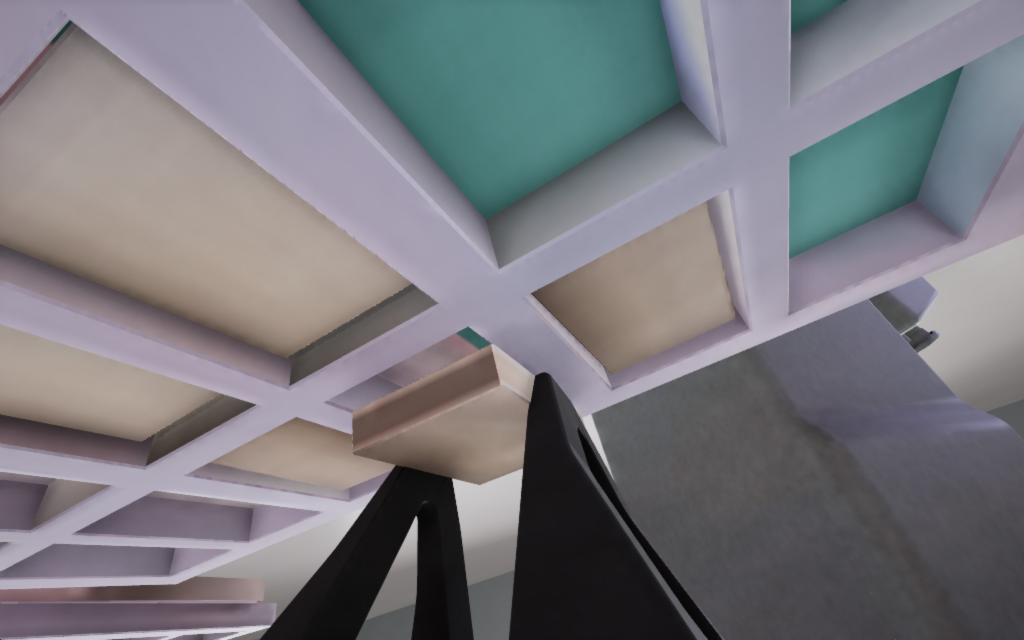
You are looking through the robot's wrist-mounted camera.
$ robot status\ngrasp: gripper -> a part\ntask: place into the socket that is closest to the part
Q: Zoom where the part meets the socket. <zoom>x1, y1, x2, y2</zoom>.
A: <zoom>200, 120, 660, 580</zoom>
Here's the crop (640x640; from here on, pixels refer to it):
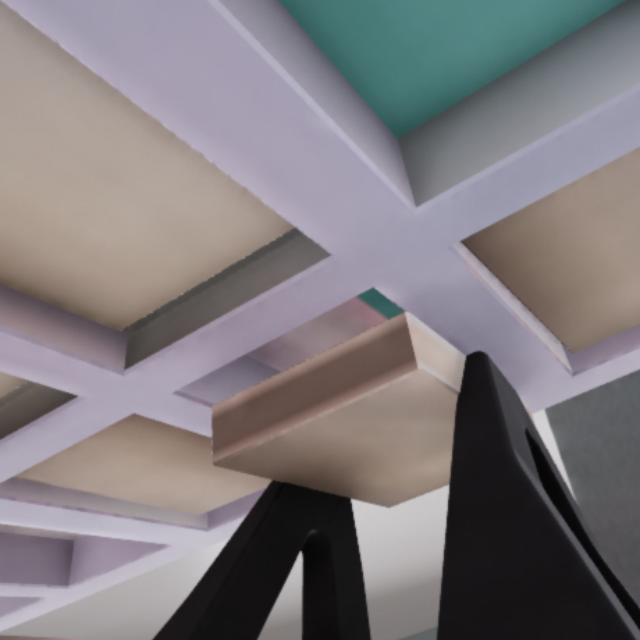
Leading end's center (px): [390, 404]
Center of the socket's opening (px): [369, 395]
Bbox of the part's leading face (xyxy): [209, 308, 528, 464]
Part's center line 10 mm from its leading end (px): [401, 456]
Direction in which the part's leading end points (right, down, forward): [-0.22, -0.80, 0.56]
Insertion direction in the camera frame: [-0.21, -0.78, 0.58]
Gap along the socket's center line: 3.8 mm
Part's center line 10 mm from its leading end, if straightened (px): [400, 455]
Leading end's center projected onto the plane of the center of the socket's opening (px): [387, 386]

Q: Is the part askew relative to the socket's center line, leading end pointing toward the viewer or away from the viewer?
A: Toward

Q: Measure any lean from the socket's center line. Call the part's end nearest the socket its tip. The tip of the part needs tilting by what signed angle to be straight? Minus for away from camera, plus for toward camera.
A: -2°

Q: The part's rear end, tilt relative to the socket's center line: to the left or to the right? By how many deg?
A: 1° right

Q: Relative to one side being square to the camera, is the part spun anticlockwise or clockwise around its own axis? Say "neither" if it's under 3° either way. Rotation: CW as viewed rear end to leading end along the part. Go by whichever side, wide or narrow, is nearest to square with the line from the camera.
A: Anticlockwise

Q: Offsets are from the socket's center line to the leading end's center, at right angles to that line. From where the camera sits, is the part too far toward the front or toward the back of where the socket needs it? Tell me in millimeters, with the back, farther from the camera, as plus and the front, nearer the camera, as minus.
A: -2.3 mm

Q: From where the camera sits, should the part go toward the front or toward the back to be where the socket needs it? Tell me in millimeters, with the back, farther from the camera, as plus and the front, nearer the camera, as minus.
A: +2.3 mm

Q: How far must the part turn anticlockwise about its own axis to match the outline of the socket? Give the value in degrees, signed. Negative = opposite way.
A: 1
